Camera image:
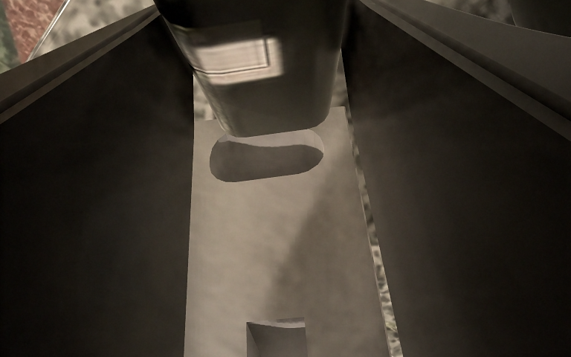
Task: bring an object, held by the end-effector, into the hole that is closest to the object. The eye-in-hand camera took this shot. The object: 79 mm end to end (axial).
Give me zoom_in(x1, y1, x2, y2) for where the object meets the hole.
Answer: zoom_in(150, 0, 410, 260)
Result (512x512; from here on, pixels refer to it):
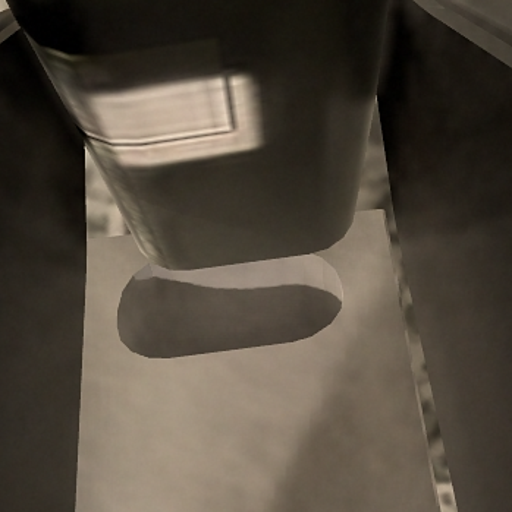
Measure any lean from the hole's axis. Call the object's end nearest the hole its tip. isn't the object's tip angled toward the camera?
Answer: no
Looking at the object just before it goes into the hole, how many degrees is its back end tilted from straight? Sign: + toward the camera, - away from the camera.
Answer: +23°
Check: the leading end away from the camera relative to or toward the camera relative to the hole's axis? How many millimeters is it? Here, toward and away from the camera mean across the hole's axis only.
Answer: away, 0.4 mm
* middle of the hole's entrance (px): [229, 299]
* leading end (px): [244, 213]
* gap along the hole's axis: 14.0 mm
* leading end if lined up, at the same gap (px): [215, 220]
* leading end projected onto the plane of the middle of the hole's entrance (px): [255, 292]
